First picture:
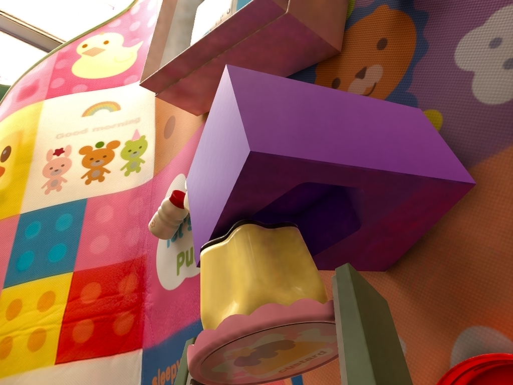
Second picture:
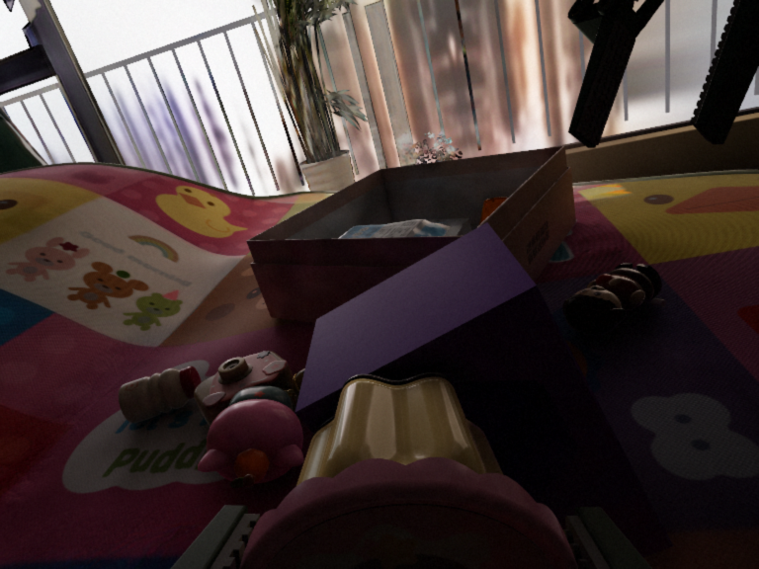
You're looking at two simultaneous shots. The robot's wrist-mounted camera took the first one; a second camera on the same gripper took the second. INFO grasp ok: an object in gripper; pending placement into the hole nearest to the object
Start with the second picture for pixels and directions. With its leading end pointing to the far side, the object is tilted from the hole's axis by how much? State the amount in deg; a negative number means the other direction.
-1

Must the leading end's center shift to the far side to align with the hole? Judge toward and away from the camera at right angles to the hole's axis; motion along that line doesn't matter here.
Yes

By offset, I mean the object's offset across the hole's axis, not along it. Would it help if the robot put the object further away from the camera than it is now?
Yes

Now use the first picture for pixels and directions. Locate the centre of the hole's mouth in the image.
(307, 224)

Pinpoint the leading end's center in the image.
(251, 247)

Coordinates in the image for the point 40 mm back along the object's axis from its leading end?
(275, 349)

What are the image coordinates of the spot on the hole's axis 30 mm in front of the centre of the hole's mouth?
(331, 293)

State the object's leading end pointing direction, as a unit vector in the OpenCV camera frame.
[-0.20, -0.75, 0.63]

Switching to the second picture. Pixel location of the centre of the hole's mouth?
(479, 453)

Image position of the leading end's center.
(398, 433)

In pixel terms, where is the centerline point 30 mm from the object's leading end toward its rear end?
(404, 544)

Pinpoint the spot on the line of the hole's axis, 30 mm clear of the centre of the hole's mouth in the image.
(510, 562)

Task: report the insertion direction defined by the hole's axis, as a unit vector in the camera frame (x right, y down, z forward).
[-0.01, -0.40, 0.92]

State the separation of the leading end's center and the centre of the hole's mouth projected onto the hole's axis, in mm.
2 mm

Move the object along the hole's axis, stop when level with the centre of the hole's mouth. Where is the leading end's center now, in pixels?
(397, 426)

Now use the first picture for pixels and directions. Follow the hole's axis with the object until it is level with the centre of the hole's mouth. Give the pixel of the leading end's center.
(250, 242)

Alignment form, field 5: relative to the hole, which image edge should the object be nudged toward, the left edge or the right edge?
Right edge

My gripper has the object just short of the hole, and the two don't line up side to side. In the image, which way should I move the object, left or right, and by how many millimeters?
Right, 23 mm
